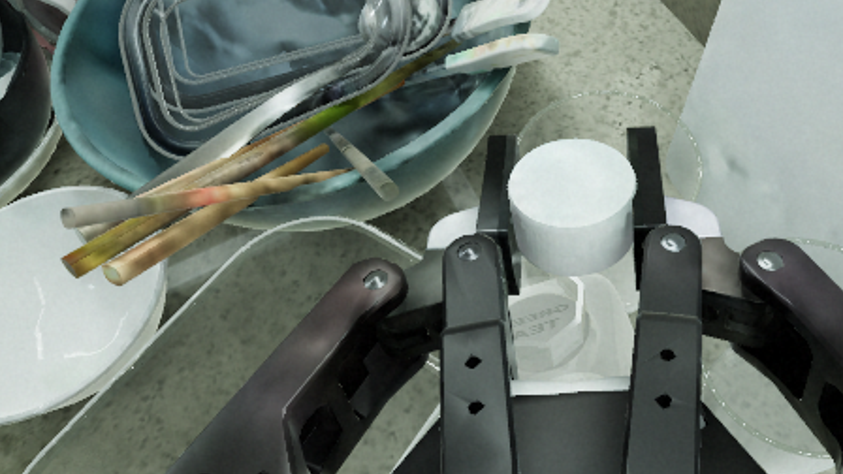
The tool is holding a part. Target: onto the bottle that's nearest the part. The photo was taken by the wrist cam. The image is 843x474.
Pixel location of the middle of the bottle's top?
(534, 299)
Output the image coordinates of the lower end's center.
(575, 228)
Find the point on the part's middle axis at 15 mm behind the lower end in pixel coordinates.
(572, 185)
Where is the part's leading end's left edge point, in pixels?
(514, 236)
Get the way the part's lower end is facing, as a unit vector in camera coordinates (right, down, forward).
[0.05, 0.72, 0.69]
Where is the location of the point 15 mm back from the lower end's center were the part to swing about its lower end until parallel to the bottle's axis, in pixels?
(572, 195)
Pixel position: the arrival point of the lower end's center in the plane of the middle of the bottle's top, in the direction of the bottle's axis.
(576, 236)
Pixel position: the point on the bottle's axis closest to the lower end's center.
(532, 292)
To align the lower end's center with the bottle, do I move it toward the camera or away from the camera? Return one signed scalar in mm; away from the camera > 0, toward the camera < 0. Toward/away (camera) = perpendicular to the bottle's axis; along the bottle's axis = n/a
-15
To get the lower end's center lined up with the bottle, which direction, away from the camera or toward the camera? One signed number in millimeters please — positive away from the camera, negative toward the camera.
-15
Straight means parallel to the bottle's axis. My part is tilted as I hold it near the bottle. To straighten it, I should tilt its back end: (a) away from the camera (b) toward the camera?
b
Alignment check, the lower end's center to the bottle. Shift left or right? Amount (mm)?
Left, 12 mm
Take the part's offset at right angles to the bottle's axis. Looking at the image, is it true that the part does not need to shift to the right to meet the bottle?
Yes
